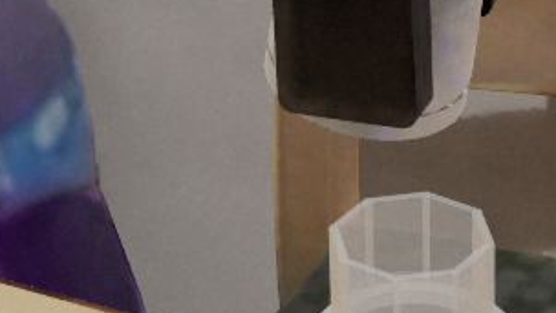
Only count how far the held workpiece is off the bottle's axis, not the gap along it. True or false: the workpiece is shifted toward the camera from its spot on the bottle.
False

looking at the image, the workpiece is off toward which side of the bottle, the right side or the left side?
the left side

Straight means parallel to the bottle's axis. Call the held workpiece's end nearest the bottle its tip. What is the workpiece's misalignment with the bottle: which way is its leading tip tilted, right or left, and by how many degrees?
Left, 11 degrees

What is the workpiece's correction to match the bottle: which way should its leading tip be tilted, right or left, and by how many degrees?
Right, 11 degrees

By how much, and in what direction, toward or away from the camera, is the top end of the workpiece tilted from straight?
3° toward the camera

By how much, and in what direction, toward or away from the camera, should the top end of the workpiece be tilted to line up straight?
3° away from the camera

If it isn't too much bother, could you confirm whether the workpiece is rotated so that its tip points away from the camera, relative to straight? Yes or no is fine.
Yes
